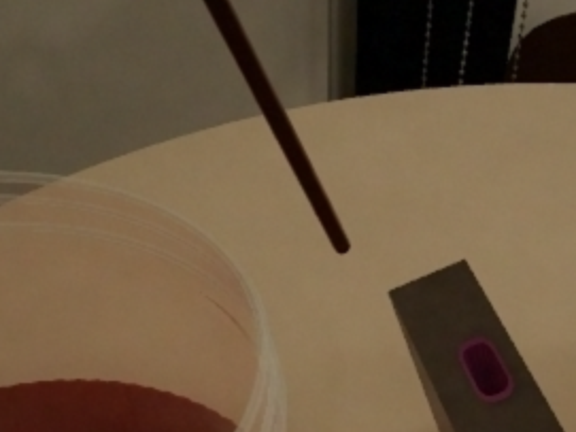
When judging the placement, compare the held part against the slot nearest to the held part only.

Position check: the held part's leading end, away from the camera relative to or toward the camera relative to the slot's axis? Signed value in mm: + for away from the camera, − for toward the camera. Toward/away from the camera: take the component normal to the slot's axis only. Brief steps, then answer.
Leading end at (336, 234), slot at (485, 368)
Gap along the axis ≈ 21.9 mm
Pushed straight in, it lands at (392, 372)
Its miss has a component of 26.1 px away from the camera
Scale that way ≈ 6.73 px/mm
Offset = 26.1 / 6.73 = 3.9 mm
So: 3.9
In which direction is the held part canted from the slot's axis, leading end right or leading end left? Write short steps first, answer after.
Leading end at (336, 234)
20 mm back along its center line: (243, 52)
If it were straight, that would be at (261, 46)
The difference has a component of 18.7 px left
At about 12.75 px/mm, that's 18.7 / 12.75 = 1.5 mm
Its tail end leans asin(1.5 / 20) = 4° that way, so its leading end points right
So: Right
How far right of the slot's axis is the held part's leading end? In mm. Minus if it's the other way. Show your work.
Leading end at (336, 234), slot at (485, 368)
Gap along the axis ≈ 21.9 mm
Pushed straight in, it lands at (392, 372)
Its miss has a component of 88.9 px left
Scale that way ≈ 8.77 px/mm
Offset = 88.9 / 8.77 = 10.1 mm
So: -10.1
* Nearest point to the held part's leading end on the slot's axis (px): (447, 225)
